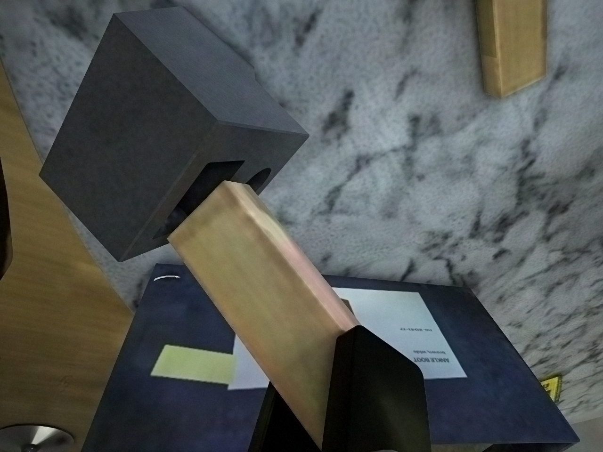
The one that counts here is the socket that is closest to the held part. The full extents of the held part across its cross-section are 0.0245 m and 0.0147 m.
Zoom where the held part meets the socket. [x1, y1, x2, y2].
[20, 92, 380, 452]
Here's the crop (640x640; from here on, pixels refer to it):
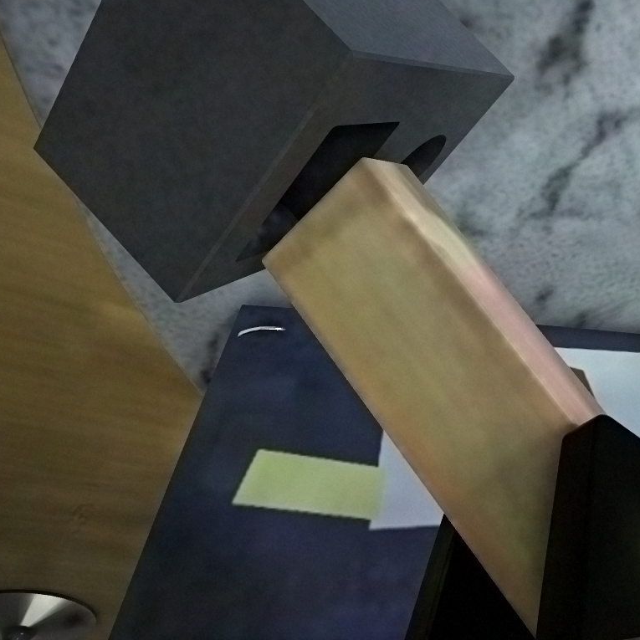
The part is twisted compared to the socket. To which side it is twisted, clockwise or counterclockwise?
Clockwise
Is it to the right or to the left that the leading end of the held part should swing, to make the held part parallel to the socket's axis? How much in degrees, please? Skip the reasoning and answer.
left, 5.7 degrees
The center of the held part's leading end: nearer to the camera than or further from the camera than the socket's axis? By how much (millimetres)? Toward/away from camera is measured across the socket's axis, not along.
nearer, 0.4 mm
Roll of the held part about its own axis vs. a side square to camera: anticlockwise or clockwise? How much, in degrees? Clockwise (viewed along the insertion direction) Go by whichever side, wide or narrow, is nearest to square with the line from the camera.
anticlockwise, 26.1 degrees
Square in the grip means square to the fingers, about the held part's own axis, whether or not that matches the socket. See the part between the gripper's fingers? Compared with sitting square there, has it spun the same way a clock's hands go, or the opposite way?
It has spun the same way as a clock's hands, by 18.3°.
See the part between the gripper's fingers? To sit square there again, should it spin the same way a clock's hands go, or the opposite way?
It should spin the opposite way to a clock's hands, by 18.3°.
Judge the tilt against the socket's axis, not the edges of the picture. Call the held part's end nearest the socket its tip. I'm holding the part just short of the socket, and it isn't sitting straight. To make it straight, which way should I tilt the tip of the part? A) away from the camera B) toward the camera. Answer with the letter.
B
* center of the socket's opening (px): (320, 189)
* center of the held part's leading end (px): (335, 209)
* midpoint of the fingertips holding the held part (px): (566, 494)
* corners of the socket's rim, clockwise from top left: (333, 125), (401, 121), (311, 235), (233, 263)
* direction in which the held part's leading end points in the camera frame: [-0.62, -0.77, 0.15]
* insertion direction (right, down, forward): [-0.69, -0.72, 0.05]
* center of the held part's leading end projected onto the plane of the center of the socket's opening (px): (317, 190)
